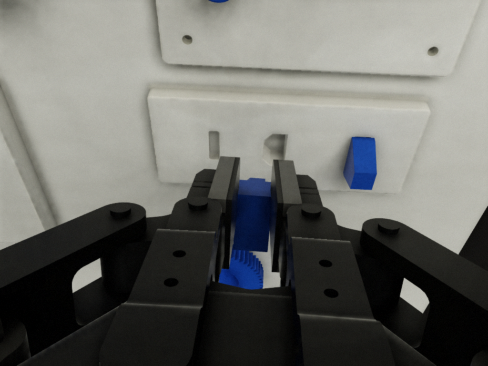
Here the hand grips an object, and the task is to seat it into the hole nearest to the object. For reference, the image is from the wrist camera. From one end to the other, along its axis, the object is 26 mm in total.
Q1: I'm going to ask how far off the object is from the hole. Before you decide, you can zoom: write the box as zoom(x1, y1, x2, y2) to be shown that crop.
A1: zoom(140, 80, 370, 310)
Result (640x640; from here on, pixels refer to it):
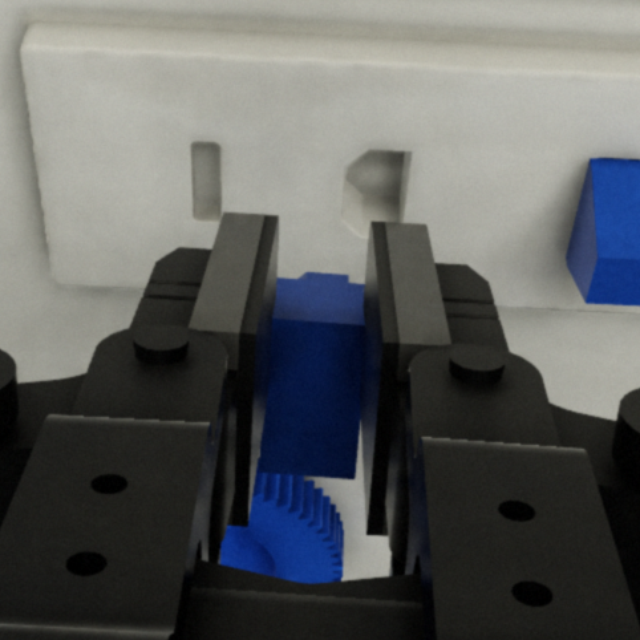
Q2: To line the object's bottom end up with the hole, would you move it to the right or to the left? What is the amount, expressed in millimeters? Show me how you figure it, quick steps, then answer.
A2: Leading end at (316, 327), hole at (374, 196)
Gap along the axis ≈ 29.9 mm
Pushed straight in, it lands at (321, 191)
Its miss has a component of 53.2 px to the left
Scale that way ≈ 6.24 px/mm
Offset = 53.2 / 6.24 = 8.5 mm
=> Right, 8.5 mm
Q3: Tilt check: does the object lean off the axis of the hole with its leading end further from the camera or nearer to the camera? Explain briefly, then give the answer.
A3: If it were straight, the object would be seen about 47° from end-on
It's seen about 21° from end-on
Its tail end leans 47 - 21 = 26° nearer to the camera, so its leading end points further from the camera
=> Further
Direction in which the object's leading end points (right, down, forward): [0.04, -0.32, 0.95]
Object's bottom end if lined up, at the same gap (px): (375, 331)
